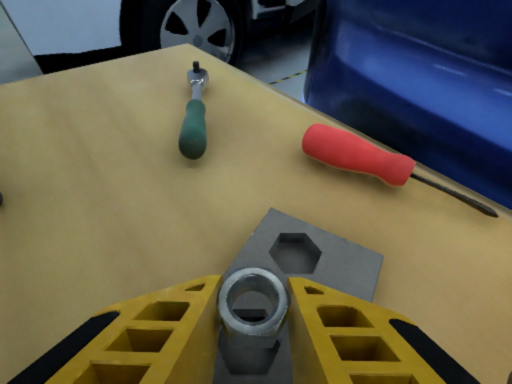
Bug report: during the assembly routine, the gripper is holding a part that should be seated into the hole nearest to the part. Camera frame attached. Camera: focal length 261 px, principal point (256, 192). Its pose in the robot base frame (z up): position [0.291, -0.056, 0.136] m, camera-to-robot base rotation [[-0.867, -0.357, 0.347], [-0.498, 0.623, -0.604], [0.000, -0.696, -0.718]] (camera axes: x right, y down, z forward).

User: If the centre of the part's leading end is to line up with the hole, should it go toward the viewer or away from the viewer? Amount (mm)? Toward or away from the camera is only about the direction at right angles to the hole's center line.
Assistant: 2.0 mm toward
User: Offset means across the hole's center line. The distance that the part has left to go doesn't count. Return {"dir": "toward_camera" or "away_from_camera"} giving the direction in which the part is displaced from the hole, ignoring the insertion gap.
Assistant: {"dir": "away_from_camera"}
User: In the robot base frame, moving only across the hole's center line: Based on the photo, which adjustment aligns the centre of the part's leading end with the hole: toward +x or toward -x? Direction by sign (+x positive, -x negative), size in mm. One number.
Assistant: 0.4
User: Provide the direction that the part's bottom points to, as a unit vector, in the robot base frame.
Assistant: [-0.01, 0.07, -1.00]
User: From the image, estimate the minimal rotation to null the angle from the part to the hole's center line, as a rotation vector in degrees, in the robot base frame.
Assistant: [-4, -1, 0]
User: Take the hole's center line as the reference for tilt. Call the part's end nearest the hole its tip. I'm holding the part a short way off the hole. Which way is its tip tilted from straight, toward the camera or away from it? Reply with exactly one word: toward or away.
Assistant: toward
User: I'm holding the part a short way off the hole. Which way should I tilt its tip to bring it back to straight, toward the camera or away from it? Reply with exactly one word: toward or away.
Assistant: away
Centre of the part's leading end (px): (252, 313)
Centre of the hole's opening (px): (248, 339)
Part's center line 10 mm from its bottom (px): (252, 299)
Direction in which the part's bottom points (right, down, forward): [-0.02, 0.74, 0.67]
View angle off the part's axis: 22.9 deg
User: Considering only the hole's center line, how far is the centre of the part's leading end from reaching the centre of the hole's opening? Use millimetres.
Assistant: Unclear when looking along the axis: roughly 21 to 34 mm. A look from the side would settle it.
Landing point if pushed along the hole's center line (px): (253, 333)
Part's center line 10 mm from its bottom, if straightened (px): (252, 301)
